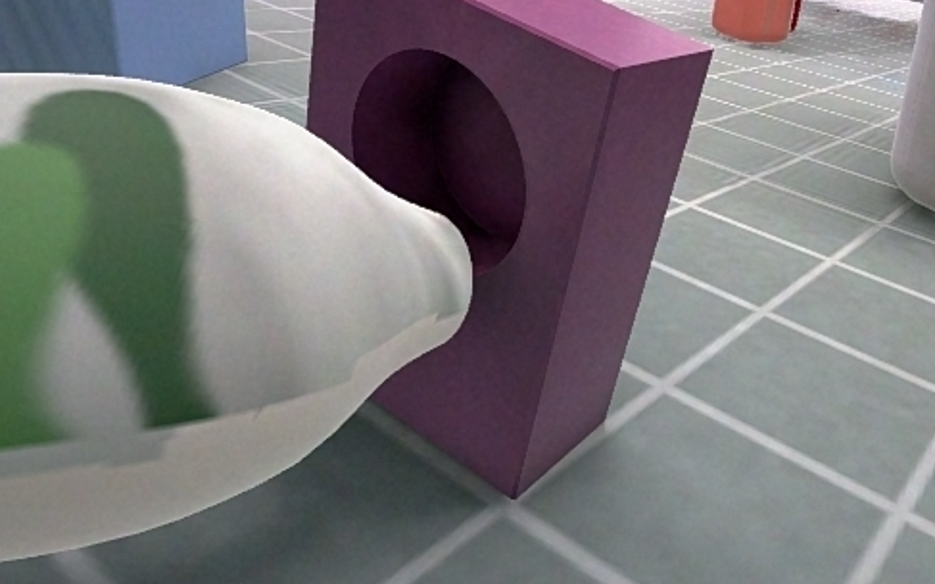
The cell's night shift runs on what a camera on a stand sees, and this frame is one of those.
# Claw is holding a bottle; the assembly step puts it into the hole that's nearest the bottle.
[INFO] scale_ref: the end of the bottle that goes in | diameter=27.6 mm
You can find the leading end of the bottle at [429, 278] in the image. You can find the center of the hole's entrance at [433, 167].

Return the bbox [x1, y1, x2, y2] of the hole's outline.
[351, 49, 526, 277]
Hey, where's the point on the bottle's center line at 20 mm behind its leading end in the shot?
[267, 290]
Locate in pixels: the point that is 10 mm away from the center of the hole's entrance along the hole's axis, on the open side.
[369, 185]
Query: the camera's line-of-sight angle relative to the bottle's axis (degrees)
50
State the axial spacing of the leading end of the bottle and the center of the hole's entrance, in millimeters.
7.6
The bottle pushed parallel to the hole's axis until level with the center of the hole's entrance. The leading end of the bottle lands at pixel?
[473, 258]
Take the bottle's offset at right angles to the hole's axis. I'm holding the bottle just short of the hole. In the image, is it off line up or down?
down
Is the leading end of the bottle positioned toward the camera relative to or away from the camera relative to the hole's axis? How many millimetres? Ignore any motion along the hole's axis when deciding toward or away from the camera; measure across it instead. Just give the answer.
0.6 mm toward
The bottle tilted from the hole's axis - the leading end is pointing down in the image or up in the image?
Down
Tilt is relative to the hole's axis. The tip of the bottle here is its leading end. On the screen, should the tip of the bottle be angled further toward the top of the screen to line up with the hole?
Yes
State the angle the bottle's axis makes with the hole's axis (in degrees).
17
